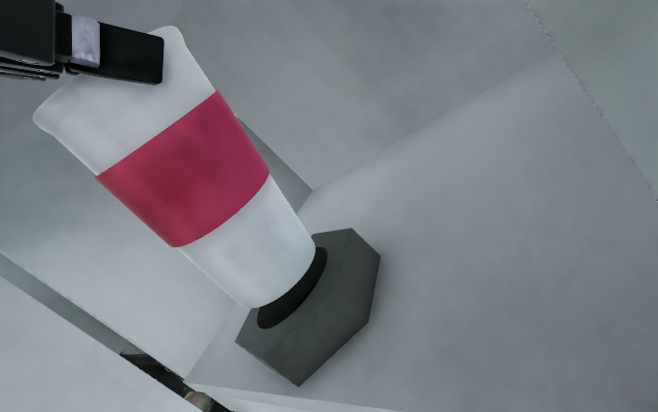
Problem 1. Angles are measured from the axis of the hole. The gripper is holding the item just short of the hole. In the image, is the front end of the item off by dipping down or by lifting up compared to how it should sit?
down
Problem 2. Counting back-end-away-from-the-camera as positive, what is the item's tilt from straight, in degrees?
-10 degrees
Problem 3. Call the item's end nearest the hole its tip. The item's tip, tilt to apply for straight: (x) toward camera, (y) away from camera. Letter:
x
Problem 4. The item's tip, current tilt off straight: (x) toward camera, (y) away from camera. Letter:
y
